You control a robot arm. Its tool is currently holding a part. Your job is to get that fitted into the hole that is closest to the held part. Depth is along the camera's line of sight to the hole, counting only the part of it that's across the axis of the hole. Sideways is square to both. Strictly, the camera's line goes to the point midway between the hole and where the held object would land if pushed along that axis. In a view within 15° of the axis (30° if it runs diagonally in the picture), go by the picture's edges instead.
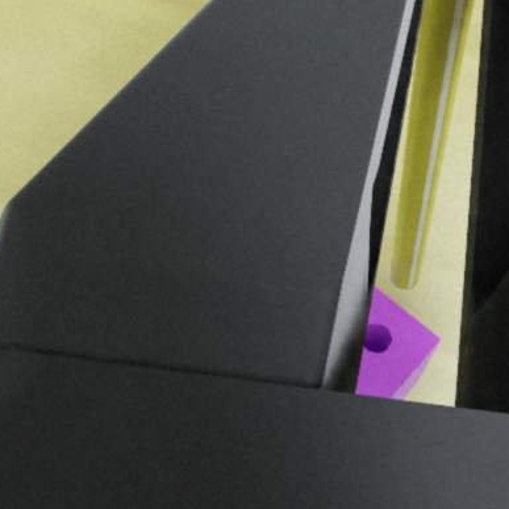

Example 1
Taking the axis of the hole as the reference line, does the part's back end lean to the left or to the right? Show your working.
Leading end at [405, 276]
50 mm back along its center line: [423, 160]
If it were straight, that would be at [454, 152]
The difference has a component of 26.1 px to the left
At about 5.16 px/mm, that's 26.1 / 5.16 = 5.1 mm
Its back end leans asin(5.1 / 50) = 6° that way, so its leading end points to the right
So: Left
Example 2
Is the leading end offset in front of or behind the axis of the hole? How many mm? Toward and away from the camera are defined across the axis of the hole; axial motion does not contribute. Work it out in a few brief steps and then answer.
Leading end at [405, 276], hole at [376, 337]
Gap along the axis ≈ 27.3 mm
Pushed straight in, it lands at [385, 324]
Its miss has a component of 16.5 px away from the viewer
Scale that way ≈ 3.27 px/mm
Offset = 16.5 / 3.27 = 5.0 mm
So: 5.0 mm behind
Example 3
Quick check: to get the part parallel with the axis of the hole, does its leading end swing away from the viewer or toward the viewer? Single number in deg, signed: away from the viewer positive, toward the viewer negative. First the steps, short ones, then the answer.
Leading end at [405, 276]
50 mm back along its center line: [423, 160]
If it were straight, that would be at [454, 152]
The difference has a component of 17.2 px toward the viewer
At about 3.98 px/mm, that's 17.2 / 3.98 = 4.3 mm
Its back end leans asin(4.3 / 50) = 5° that way, so its leading end points away from the viewer
So: -5
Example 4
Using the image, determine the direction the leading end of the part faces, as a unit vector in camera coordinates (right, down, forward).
[-0.01, 0.49, 0.87]
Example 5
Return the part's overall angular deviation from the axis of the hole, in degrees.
8
